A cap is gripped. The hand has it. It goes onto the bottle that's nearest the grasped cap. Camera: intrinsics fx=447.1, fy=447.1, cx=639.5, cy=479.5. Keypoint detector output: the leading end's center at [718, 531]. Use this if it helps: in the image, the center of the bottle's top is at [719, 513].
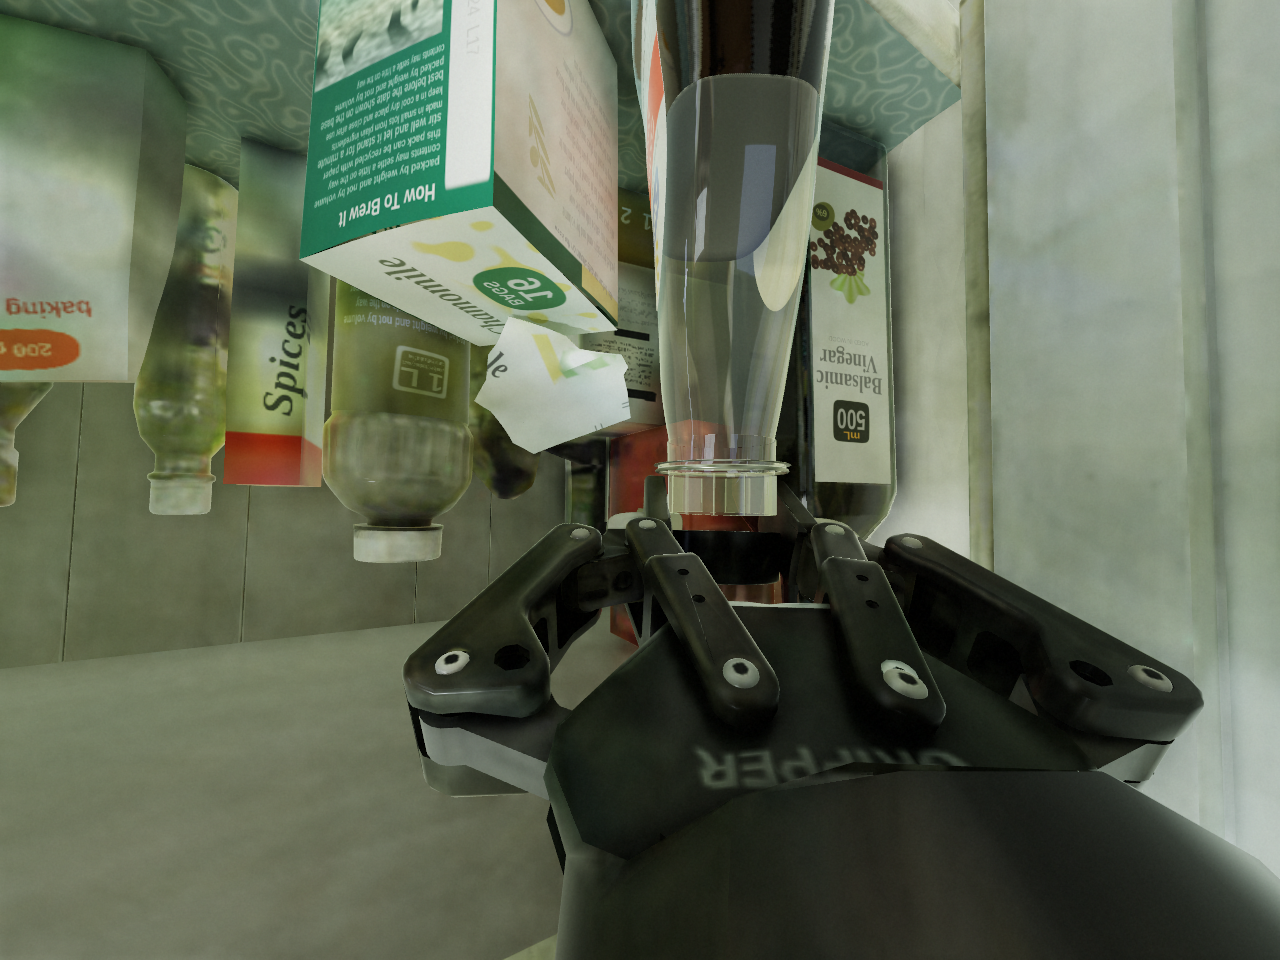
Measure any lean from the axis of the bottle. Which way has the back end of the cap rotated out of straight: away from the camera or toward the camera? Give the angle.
Toward the camera, 4°

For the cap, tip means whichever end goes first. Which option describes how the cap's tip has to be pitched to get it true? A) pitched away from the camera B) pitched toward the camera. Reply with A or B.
B

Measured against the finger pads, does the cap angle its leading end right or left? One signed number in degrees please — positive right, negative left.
0

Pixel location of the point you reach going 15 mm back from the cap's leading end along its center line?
[718, 575]

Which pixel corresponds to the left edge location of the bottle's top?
[666, 512]

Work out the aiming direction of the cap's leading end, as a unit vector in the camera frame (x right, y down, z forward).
[0.03, -0.99, 0.12]

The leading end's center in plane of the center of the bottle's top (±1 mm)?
No

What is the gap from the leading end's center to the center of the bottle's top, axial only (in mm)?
6.3 mm

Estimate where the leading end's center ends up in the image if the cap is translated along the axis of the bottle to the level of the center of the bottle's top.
[718, 512]

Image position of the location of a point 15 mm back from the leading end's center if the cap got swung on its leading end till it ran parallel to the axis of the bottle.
[718, 575]
